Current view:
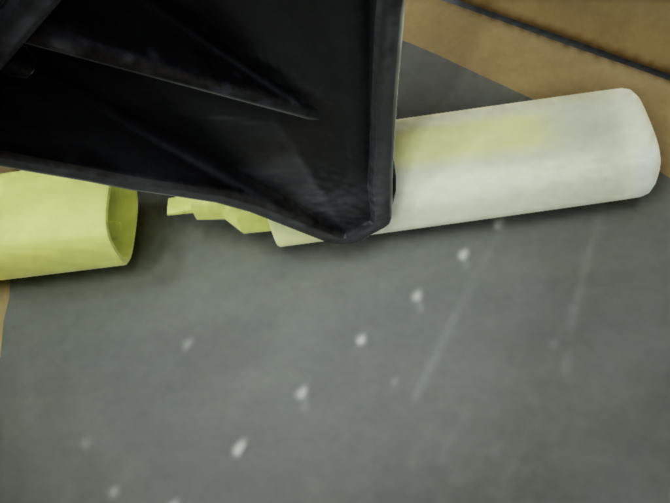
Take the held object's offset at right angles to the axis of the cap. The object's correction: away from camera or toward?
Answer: Toward the camera.
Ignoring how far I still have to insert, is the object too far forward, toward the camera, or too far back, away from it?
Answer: It's too far back.
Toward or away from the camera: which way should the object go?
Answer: Toward the camera
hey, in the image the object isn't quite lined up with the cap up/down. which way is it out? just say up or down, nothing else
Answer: down
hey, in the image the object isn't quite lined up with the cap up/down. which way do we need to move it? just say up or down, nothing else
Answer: up
